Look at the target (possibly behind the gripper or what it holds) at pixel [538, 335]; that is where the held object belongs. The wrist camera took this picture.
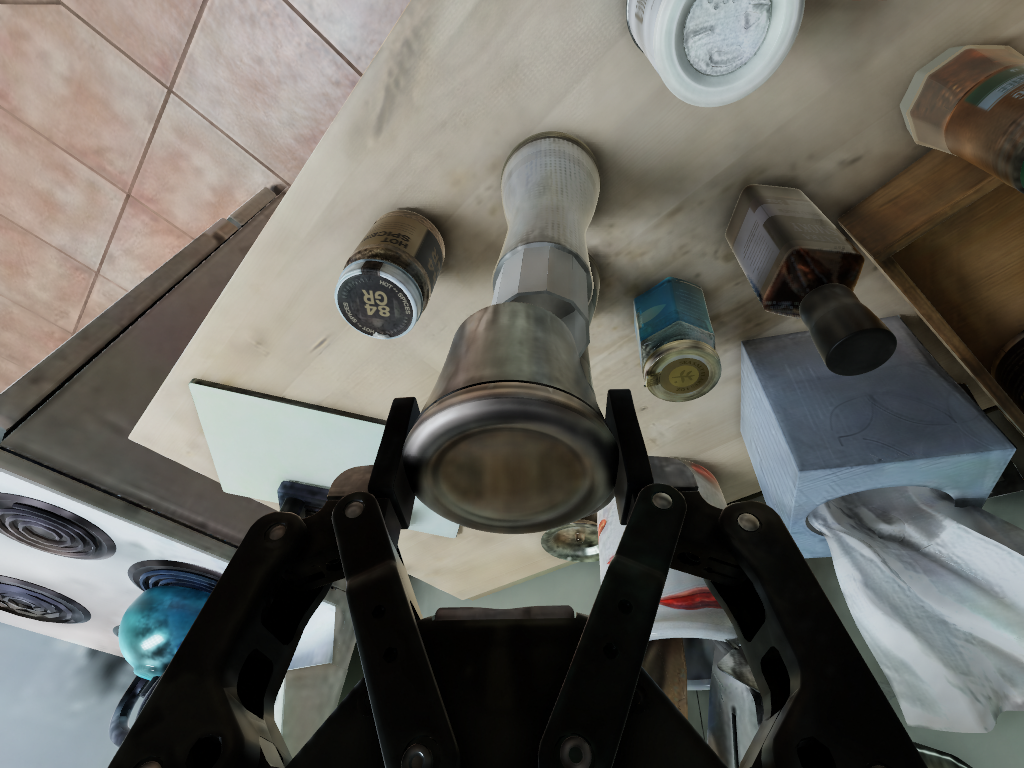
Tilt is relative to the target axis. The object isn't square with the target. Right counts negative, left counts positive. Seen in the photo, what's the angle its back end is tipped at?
-4.0°
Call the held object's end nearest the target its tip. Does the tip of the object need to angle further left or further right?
Further right
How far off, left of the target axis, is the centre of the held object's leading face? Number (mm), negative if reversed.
+9.0
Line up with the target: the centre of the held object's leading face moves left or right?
Right
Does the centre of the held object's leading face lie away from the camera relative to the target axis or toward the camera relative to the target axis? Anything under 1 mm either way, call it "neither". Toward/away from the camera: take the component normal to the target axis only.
neither
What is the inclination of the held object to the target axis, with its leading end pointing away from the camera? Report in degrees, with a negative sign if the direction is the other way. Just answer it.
+1.8
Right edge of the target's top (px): x=590, y=340
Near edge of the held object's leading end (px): x=518, y=300
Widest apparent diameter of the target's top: 104 px
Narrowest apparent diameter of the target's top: 83 px
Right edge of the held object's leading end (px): x=575, y=358
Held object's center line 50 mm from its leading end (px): x=511, y=452
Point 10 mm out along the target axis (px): x=537, y=350
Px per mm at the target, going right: 2.4
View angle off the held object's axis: 37.6°
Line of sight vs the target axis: 36.8°
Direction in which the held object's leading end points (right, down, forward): [0.02, -0.66, 0.75]
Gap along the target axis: 14.1 mm
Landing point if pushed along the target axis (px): x=516, y=332
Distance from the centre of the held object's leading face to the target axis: 9.0 mm
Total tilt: 4.4°
